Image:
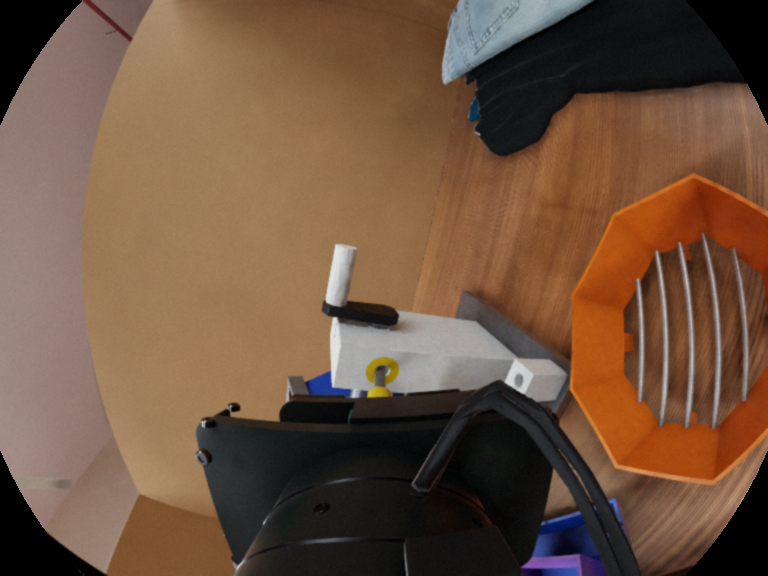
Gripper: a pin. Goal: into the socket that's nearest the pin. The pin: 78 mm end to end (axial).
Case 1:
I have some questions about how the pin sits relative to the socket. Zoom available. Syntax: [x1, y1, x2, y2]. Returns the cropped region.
[320, 340, 420, 440]
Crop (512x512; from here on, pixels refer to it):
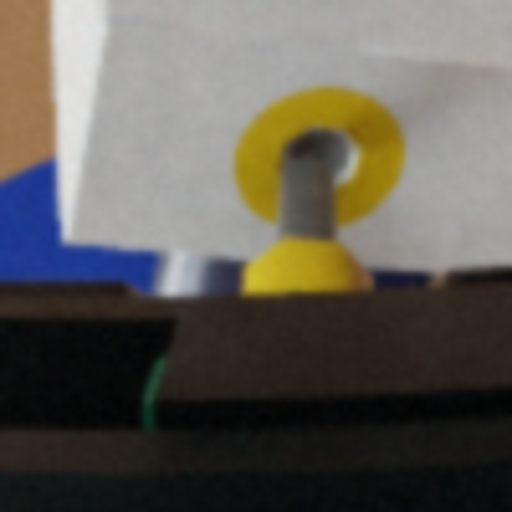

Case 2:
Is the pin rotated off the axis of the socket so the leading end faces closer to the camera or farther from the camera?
Farther

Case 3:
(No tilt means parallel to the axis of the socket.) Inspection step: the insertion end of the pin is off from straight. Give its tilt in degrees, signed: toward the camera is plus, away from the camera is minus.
-10°

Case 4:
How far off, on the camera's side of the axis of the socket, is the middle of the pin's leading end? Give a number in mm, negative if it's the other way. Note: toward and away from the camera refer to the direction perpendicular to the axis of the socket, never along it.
0.5

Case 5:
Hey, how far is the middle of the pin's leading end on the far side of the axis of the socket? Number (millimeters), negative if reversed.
-0.5

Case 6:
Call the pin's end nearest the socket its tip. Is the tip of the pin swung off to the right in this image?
Yes.
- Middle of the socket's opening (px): (320, 161)
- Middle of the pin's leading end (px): (307, 167)
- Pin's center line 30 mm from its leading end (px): (307, 268)
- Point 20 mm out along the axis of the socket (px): (346, 238)
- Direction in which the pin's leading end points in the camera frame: [-0.01, -0.17, 0.99]
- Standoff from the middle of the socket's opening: 1.2 mm
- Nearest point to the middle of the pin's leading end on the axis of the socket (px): (321, 166)
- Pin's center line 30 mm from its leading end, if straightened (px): (347, 289)
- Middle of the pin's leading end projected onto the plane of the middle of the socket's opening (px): (306, 163)
